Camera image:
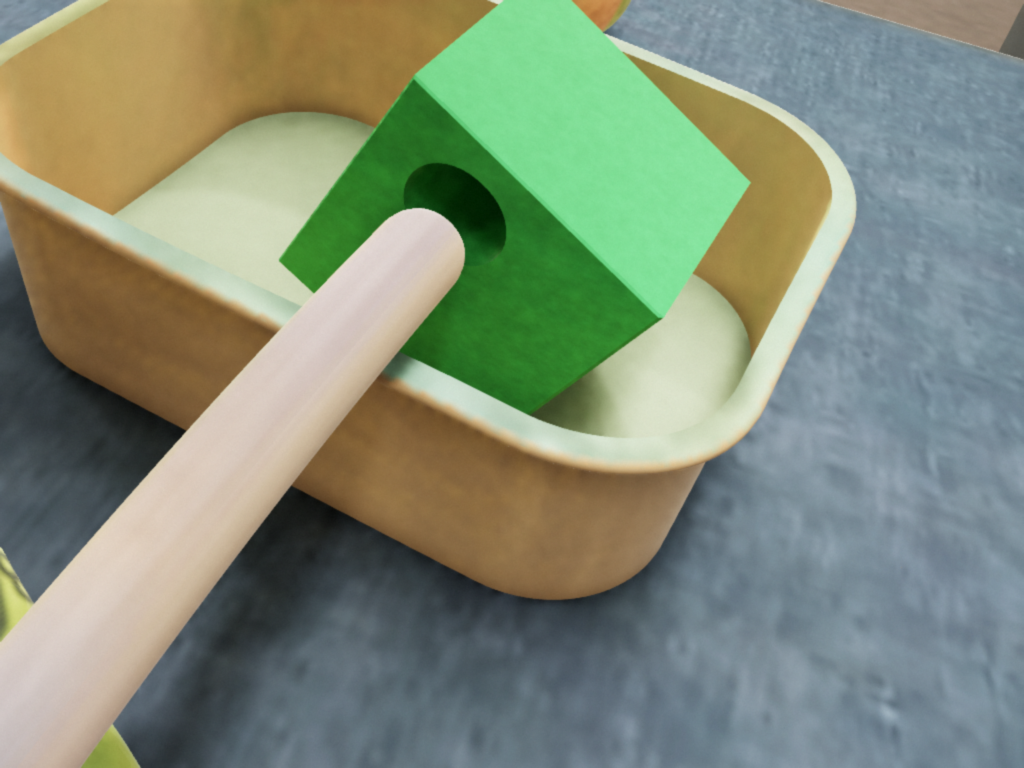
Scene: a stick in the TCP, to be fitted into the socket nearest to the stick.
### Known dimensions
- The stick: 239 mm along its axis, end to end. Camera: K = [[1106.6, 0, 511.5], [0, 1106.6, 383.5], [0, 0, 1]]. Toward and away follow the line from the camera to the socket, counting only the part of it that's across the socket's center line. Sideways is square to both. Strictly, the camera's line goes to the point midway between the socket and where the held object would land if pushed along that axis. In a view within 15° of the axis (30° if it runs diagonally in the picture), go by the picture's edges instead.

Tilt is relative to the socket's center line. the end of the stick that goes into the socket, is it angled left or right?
left

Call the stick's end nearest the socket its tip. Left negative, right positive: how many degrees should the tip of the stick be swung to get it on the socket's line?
2.7°

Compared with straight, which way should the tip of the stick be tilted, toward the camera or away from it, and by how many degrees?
Toward the camera, 3.8°

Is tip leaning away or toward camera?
away

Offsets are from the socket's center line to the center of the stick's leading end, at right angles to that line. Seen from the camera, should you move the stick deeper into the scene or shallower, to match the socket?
Deeper

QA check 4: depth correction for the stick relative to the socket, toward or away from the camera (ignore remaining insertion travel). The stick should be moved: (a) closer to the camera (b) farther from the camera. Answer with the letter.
b

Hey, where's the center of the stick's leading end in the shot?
(432, 237)

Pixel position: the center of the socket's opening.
(454, 216)

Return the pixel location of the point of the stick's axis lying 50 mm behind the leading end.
(272, 430)

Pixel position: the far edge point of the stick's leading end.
(413, 258)

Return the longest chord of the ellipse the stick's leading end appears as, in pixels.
78 px

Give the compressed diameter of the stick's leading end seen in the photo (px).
57 px

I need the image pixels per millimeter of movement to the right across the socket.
5.7

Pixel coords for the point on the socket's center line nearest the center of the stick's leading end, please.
(420, 250)

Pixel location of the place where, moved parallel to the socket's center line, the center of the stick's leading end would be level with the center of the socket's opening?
(466, 202)

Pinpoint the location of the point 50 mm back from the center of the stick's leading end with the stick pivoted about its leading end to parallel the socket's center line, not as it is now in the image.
(250, 428)
